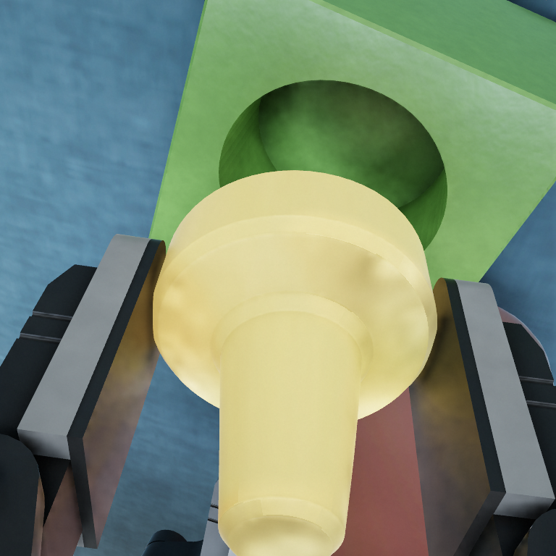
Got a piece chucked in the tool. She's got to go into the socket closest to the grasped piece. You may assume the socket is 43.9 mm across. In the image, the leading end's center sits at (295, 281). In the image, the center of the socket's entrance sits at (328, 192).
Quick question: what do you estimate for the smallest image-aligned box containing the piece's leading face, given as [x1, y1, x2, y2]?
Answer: [166, 169, 426, 368]
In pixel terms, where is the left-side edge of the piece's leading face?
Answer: (168, 248)
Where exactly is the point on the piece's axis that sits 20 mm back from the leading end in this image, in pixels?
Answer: (289, 375)
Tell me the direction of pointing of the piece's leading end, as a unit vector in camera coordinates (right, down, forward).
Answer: [0.07, -0.65, 0.76]
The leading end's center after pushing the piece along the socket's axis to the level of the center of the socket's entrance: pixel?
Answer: (327, 200)
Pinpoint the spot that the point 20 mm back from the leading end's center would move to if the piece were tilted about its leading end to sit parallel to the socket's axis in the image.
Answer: (260, 370)
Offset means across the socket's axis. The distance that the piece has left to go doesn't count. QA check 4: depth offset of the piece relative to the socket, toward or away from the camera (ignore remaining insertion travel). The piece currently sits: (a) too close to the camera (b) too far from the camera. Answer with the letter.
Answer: b
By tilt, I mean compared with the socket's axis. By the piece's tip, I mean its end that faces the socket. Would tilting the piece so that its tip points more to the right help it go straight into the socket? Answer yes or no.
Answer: yes
